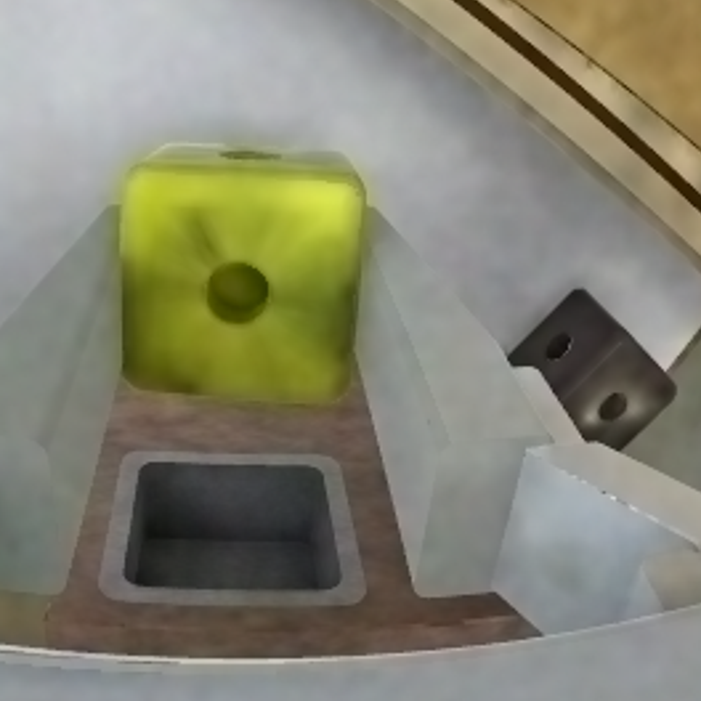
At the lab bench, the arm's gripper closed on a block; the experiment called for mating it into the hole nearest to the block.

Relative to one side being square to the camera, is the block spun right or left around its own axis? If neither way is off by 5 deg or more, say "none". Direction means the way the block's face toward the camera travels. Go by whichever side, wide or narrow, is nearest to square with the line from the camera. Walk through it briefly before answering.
Across its leading end, its midline runs from (140, 355) to (340, 369)
Square to the camera, that would run from (139, 357) to (339, 367)
So it's rolled about 3° left
Answer: none

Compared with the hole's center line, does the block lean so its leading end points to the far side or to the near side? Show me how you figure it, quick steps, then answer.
If it were straight, the block would be seen about 62° from end-on
It's seen about 68° from end-on
Its rear end leans 68 - 62 = 6° to the far side, so its leading end points to the near side
Answer: Near side

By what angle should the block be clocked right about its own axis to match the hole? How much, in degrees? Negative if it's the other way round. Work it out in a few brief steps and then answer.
Across its leading end, its midline runs from (140, 355) to (340, 369)
Matched to the hole, that would run from (139, 359) to (339, 365)
So it's rolled about 5° left
Answer: +5

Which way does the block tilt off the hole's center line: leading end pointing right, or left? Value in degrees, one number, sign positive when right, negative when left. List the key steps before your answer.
Leading end at (239, 363)
30 mm back along its center line: (248, 186)
If it were straight, that would be at (248, 191)
The difference has a component of 0.4 px right
At about 6.39 px/mm, that's 0.4 / 6.39 = 0.1 mm
Its rear end leans asin(0.1 / 30) = 0° that way
Answer: 0

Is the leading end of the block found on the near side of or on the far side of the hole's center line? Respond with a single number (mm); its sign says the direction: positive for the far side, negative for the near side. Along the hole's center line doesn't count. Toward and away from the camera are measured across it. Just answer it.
+3.0

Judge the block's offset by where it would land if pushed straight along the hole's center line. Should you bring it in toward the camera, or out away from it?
In toward the camera
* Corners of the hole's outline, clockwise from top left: (140, 460), (321, 465), (344, 589), (120, 585)
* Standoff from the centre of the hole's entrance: 31.9 mm
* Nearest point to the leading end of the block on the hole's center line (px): (241, 372)
